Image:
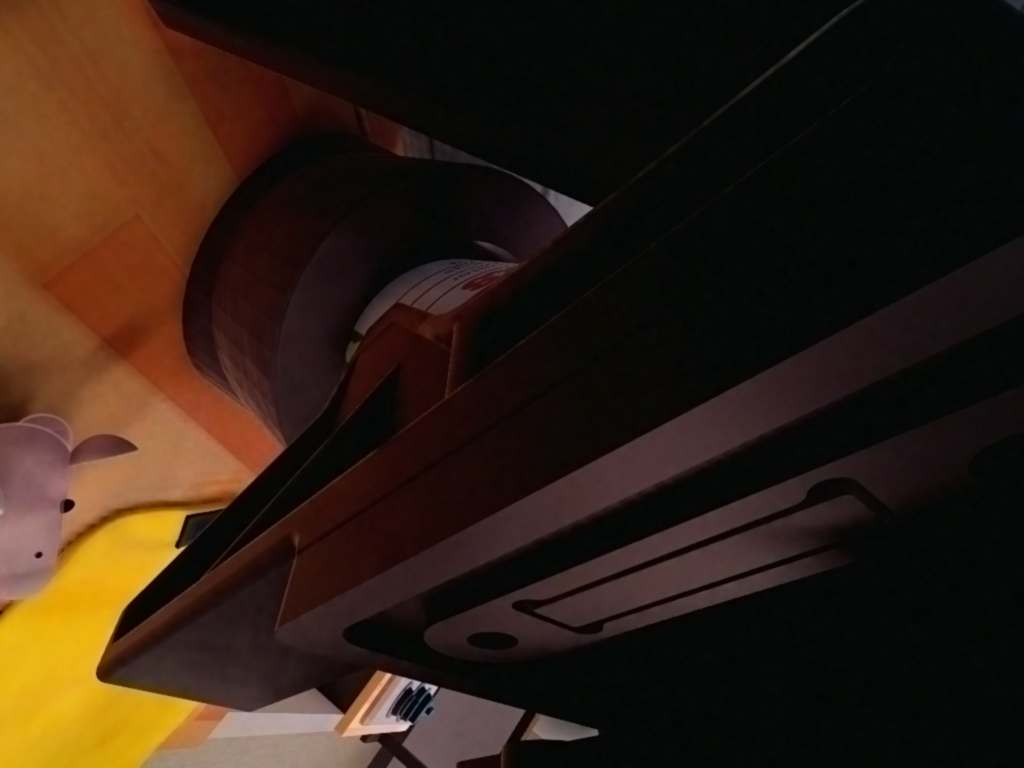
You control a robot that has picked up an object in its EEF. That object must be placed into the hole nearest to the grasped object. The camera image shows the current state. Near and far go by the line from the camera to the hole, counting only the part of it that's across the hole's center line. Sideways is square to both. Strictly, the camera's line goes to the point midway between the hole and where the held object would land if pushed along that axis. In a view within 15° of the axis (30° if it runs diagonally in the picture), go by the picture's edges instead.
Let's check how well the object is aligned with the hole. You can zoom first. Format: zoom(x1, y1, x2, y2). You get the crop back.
zoom(80, 120, 580, 620)
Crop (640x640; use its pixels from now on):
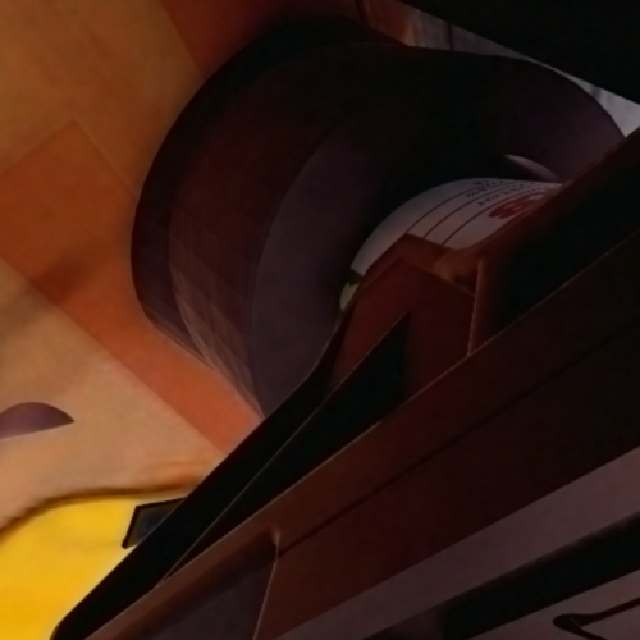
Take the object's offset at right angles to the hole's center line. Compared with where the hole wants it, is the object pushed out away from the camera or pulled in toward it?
Pulled in
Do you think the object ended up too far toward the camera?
Yes
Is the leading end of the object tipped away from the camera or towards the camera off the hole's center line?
Away
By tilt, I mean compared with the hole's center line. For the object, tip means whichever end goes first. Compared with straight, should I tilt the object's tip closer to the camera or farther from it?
Closer to the camera.
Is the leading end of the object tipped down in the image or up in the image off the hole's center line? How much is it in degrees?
1° down
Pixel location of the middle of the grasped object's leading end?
[484, 327]
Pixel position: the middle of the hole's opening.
[485, 303]
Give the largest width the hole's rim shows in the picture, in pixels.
297
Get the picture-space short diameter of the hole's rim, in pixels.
235
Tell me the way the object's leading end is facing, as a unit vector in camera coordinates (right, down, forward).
[-0.45, -0.21, 0.87]
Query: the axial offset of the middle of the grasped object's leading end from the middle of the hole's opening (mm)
10.0
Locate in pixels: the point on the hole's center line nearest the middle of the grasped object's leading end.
[509, 316]
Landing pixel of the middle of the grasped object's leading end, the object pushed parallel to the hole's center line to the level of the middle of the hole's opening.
[460, 314]
